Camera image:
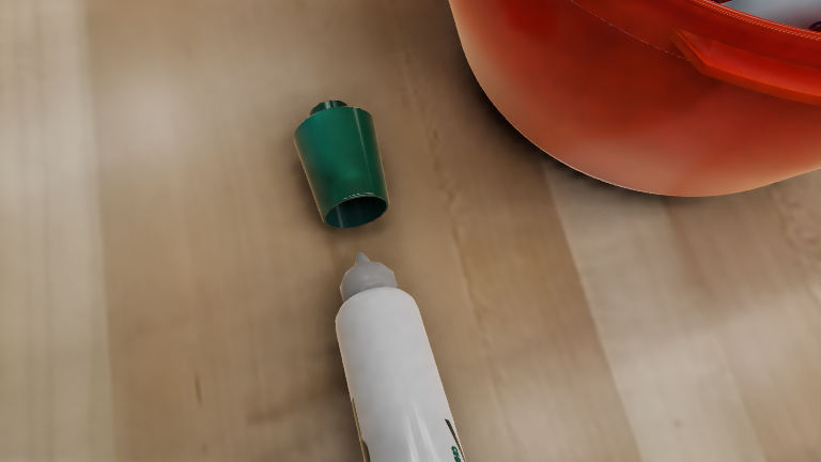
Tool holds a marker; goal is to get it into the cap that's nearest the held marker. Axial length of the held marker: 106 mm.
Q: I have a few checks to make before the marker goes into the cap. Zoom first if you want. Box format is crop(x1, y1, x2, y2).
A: crop(160, 132, 490, 462)
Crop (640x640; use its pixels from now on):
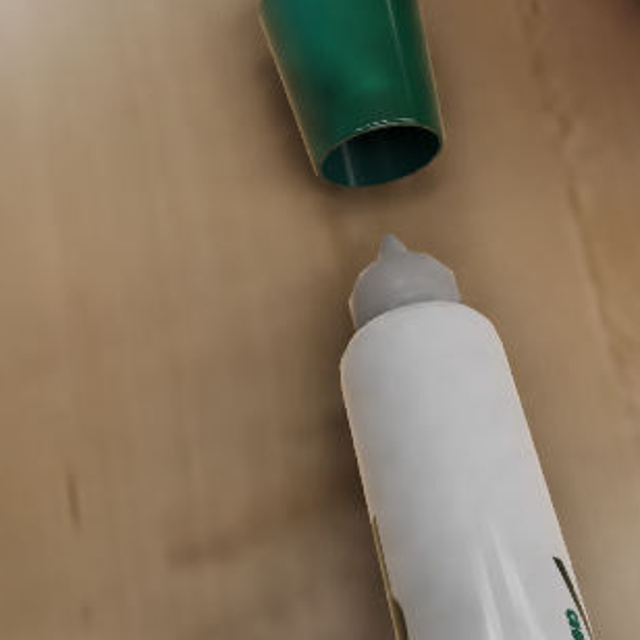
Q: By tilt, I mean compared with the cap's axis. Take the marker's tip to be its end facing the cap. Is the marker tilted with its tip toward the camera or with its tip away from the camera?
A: It's tilted 14° with its tip away from the camera.
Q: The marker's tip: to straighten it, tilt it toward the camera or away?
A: Toward, by 14°.
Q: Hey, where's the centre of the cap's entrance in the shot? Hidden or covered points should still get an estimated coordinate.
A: (381, 156)
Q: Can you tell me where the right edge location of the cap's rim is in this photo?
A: (440, 141)
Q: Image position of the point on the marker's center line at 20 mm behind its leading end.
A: (427, 384)
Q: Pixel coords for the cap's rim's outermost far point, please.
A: (387, 181)
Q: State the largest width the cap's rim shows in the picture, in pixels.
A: 122
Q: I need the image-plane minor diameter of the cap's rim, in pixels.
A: 54
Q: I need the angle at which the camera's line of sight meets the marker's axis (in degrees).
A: 53
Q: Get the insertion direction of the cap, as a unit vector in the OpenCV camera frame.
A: [-0.26, -0.88, 0.40]
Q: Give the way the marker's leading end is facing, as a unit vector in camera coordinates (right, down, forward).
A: [-0.24, -0.75, 0.61]
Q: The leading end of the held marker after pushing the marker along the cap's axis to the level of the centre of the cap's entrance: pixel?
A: (367, 162)
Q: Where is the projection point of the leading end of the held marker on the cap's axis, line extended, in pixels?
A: (401, 231)
